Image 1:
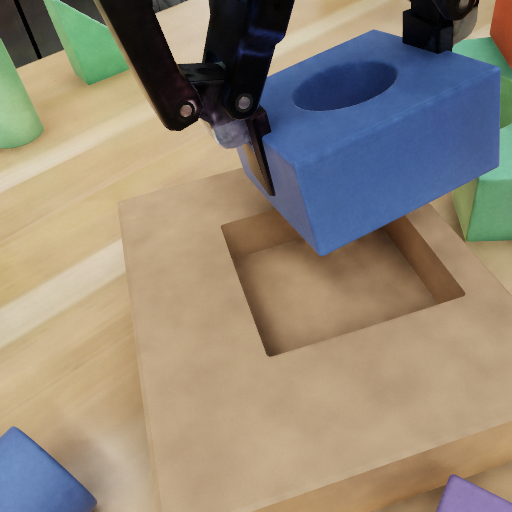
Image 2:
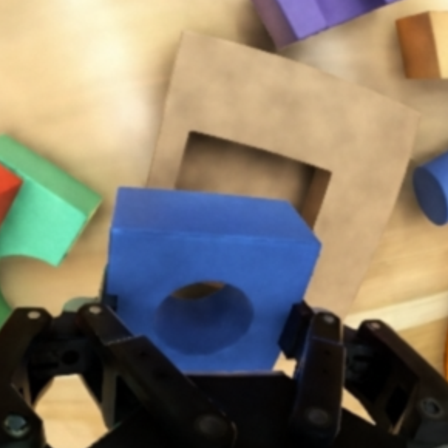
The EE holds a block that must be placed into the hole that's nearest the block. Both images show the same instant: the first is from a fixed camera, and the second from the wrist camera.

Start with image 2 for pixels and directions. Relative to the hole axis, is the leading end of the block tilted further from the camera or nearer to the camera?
Nearer
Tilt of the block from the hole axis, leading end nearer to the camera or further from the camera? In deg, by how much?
10° nearer
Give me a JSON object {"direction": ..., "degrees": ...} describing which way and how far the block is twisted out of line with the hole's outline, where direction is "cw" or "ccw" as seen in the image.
{"direction": "ccw", "degrees": 8}
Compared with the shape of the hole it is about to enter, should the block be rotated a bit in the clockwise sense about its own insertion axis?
Yes
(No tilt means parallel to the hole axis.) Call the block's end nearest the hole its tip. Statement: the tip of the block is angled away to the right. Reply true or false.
false
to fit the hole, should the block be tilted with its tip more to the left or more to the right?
right
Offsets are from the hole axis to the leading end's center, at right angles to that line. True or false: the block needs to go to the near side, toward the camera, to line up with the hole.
True
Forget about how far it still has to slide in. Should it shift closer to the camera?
Yes
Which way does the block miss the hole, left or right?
left
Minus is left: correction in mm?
28 mm
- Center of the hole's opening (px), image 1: [330, 256]
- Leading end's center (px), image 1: [358, 171]
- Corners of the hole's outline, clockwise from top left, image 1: [219, 224], [376, 180], [469, 294], [267, 359]
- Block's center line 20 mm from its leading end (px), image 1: [349, 128]
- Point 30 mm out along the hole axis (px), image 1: [327, 198]
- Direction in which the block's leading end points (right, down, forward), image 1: [0.29, 0.74, 0.61]
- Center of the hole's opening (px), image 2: [242, 222]
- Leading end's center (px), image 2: [194, 267]
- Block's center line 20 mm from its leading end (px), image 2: [199, 294]
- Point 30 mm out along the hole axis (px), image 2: [252, 245]
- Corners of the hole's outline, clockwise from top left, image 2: [188, 129], [333, 171], [283, 301], [151, 271]
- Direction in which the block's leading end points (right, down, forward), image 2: [0.02, -0.45, 0.89]
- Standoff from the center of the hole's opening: 23 mm
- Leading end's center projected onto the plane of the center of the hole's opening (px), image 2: [192, 248]
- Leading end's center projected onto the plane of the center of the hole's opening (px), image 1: [357, 213]
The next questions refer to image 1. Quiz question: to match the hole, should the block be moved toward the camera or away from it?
Toward it
